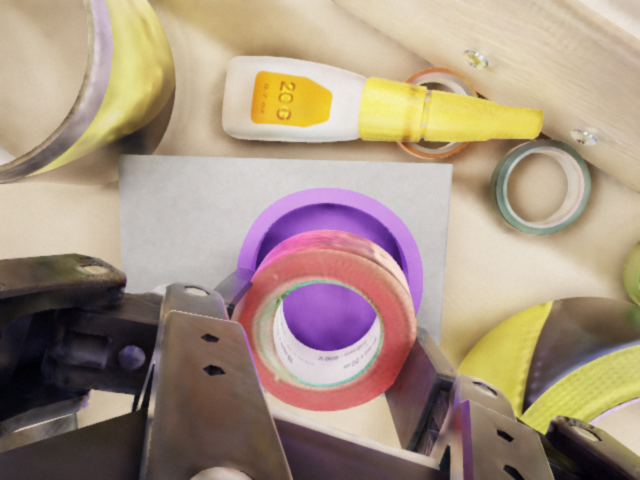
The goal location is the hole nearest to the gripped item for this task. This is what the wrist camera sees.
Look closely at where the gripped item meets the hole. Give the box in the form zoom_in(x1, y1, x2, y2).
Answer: zoom_in(120, 130, 470, 480)
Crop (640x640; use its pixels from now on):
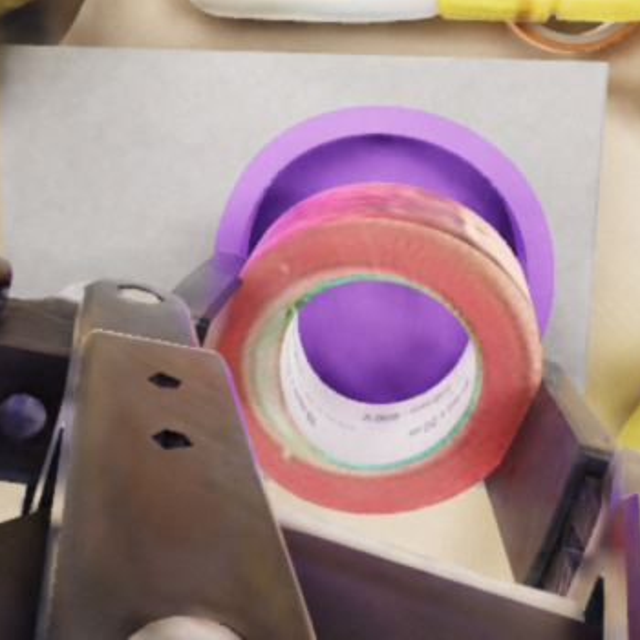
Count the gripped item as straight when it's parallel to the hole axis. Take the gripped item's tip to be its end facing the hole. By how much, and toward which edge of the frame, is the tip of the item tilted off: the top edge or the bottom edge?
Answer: 11° toward the top edge
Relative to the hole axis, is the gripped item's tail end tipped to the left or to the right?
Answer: left
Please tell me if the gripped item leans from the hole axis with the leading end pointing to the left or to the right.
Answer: right
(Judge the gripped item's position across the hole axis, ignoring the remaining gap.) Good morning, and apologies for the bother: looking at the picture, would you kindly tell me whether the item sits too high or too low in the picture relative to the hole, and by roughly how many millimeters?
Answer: Too low, by 4.2 mm
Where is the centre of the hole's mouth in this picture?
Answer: (378, 285)
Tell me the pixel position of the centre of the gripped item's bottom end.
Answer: (380, 324)
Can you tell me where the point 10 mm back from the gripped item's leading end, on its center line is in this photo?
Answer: (376, 354)
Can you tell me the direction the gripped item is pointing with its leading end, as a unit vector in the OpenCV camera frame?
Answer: [0.08, -0.32, 0.94]
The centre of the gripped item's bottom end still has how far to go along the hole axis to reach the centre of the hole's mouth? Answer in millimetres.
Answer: Hard to tell when looking along the axis: roughly 0 to 13 mm. A look from the side would help.
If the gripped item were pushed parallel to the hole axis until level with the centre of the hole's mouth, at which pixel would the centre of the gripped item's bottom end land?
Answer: (380, 308)
